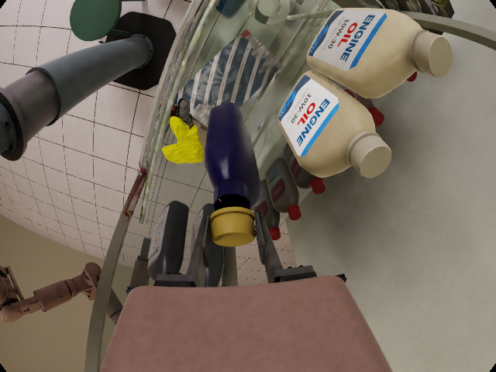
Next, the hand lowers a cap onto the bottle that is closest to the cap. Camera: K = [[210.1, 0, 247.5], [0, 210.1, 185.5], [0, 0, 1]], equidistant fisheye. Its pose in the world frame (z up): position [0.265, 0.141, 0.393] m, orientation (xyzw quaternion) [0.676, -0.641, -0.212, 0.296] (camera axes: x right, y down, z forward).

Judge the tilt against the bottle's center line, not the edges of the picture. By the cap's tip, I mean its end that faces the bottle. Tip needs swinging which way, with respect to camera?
Away from the camera.
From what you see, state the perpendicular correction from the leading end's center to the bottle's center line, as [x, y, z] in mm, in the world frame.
[0.2, -0.2, 0.0]
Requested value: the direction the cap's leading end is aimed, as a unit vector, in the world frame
[0.23, 0.02, -0.97]
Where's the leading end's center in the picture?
(232, 217)
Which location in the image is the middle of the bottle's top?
(232, 206)
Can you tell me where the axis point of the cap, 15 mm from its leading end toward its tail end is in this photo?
(233, 231)
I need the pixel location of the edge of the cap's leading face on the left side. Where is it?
(210, 218)
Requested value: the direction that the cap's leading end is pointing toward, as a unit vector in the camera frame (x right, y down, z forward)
[-0.09, -0.82, 0.56]
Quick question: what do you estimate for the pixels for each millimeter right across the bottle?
0.9
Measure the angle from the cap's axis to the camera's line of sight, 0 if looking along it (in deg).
64
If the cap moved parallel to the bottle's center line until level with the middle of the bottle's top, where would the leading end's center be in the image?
(231, 206)
